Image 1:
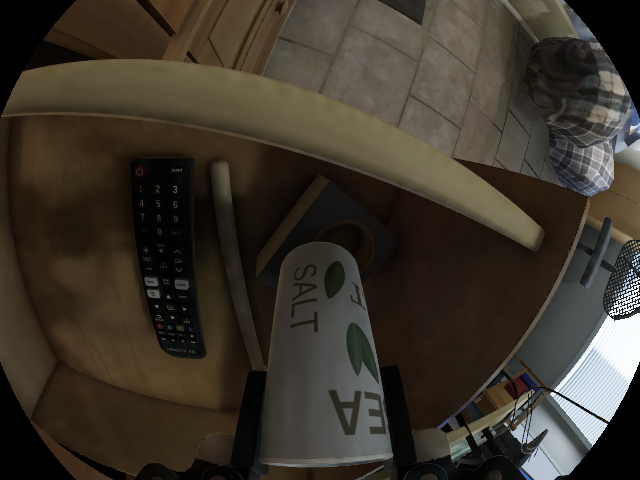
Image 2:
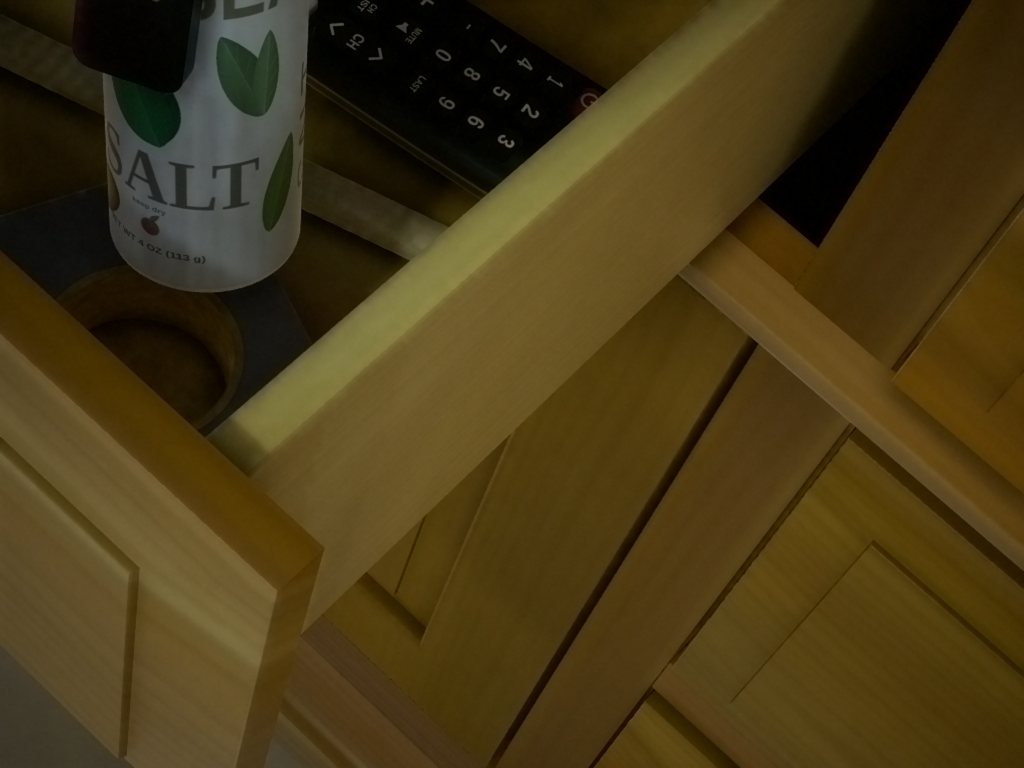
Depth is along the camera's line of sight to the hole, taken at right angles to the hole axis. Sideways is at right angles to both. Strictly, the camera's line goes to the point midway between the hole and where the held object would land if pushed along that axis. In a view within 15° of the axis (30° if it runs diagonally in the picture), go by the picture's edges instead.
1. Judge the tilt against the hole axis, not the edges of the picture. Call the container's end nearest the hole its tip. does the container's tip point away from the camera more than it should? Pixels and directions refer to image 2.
no

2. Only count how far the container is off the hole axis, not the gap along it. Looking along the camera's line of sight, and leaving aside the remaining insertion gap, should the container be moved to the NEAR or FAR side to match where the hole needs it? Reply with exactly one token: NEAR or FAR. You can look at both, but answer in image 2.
NEAR

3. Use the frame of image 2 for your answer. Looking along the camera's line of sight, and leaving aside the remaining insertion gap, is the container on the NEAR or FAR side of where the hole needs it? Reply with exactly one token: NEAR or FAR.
FAR

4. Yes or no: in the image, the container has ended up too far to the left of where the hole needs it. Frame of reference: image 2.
No

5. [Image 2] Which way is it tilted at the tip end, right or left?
right
